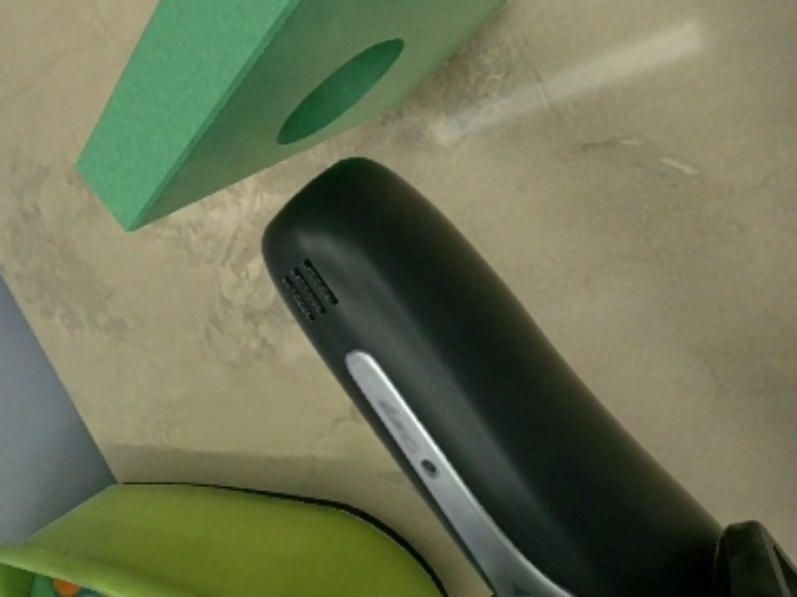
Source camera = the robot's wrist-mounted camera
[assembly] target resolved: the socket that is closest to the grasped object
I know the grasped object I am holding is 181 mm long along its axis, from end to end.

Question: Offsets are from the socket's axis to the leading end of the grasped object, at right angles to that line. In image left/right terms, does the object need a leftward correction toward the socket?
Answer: No
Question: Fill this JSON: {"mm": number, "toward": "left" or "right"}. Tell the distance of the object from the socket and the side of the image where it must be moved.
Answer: {"mm": 17, "toward": "right"}
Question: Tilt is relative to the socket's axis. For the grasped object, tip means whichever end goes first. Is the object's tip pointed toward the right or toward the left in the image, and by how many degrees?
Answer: Toward the left, 2°
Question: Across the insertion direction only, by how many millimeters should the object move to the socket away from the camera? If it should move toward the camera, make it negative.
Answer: +10 mm
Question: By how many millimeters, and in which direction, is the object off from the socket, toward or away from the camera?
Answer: 10 mm toward the camera
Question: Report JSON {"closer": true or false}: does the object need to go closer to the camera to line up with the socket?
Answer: {"closer": false}
